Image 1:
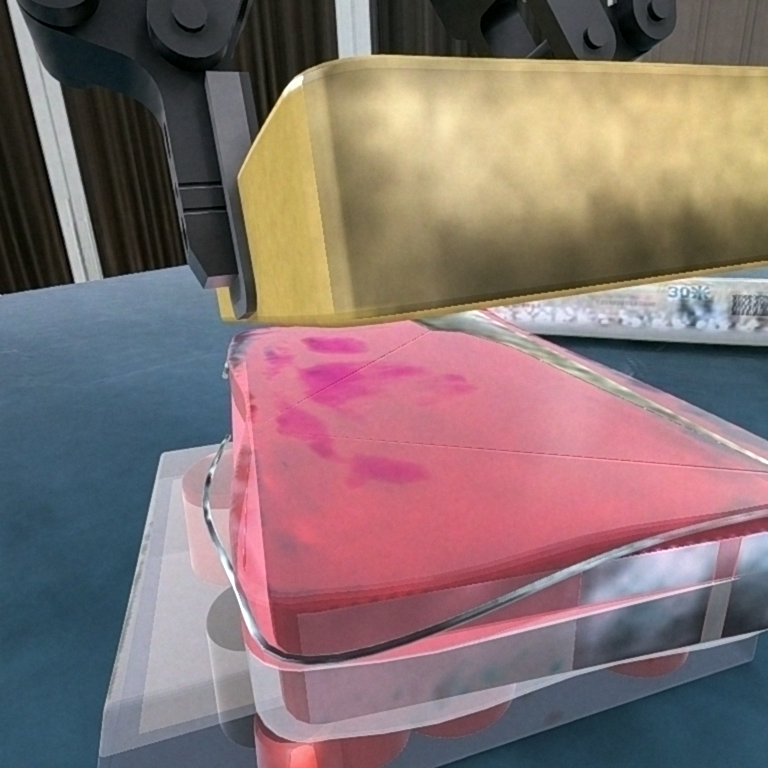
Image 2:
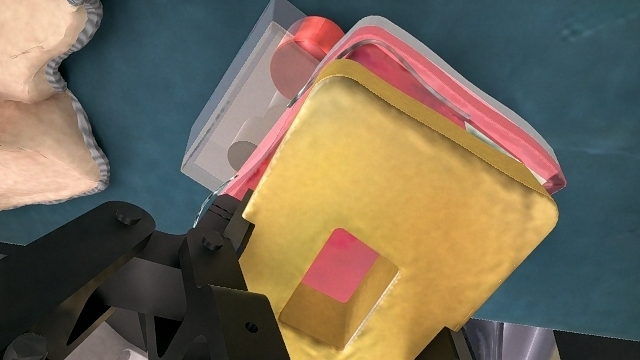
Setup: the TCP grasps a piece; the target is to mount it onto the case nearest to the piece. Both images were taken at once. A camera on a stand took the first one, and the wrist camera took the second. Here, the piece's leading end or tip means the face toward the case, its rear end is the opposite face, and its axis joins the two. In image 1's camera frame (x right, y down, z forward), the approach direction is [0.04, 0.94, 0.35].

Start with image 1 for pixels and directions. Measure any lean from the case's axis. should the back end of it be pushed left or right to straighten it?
right

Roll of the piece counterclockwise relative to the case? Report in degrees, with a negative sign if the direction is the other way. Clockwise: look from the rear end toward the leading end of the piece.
8

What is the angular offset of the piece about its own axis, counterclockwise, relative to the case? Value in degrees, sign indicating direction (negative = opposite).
8

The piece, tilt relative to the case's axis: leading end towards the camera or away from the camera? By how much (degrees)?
Towards, 11 degrees

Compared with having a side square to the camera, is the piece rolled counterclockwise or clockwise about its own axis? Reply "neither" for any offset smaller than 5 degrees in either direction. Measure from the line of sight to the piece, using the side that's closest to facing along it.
Counterclockwise

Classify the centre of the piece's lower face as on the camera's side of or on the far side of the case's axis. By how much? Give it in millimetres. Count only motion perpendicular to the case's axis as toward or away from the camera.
Far side, 1.0 mm

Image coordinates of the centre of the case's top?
(423, 375)

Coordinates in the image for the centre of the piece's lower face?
(421, 301)

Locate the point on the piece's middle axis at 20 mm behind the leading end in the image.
(409, 203)

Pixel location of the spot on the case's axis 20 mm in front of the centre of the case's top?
(421, 284)

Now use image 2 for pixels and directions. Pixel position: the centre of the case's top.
(345, 223)

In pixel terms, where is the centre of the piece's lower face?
(341, 252)

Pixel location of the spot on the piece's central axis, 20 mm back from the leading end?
(337, 288)

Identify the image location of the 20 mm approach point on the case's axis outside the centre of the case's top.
(337, 261)

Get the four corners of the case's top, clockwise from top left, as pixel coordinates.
(365, 11), (574, 184), (334, 348), (178, 251)

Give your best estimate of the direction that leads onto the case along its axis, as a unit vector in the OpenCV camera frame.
[0.19, -0.56, 0.81]

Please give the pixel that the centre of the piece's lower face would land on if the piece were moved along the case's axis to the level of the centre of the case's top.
(347, 222)

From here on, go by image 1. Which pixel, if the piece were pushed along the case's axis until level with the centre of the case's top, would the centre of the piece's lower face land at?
(422, 374)
